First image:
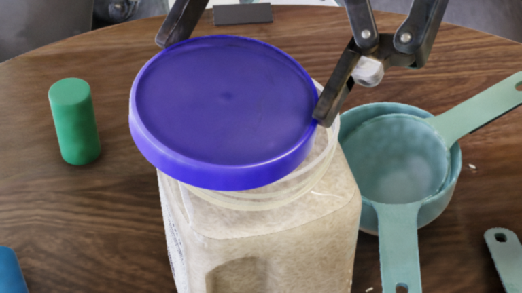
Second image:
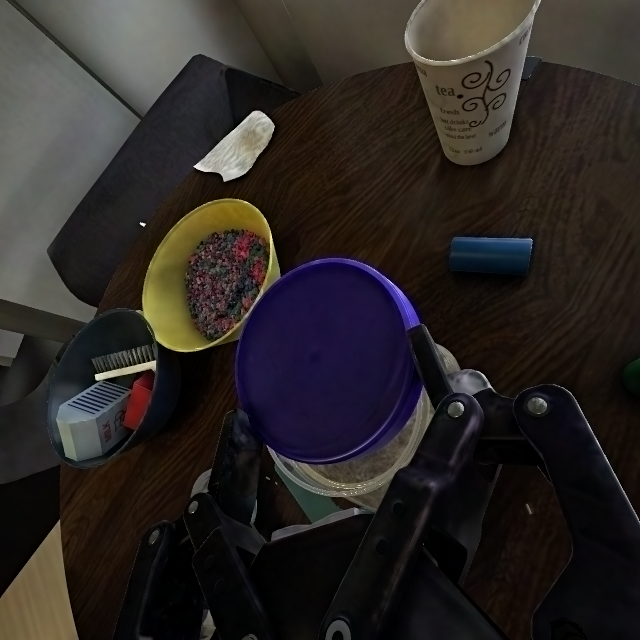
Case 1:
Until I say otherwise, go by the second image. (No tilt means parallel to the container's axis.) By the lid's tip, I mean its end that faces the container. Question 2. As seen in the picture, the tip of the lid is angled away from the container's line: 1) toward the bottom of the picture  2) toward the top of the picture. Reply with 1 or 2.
2
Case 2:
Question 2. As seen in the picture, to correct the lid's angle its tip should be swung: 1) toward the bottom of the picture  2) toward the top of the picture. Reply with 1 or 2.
1
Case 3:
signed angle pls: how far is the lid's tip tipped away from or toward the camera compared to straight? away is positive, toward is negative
-4°
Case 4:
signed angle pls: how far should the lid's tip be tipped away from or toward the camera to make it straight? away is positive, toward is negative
+4°
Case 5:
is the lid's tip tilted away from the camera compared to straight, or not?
no
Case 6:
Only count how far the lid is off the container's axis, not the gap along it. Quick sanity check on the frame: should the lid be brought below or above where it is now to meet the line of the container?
Below
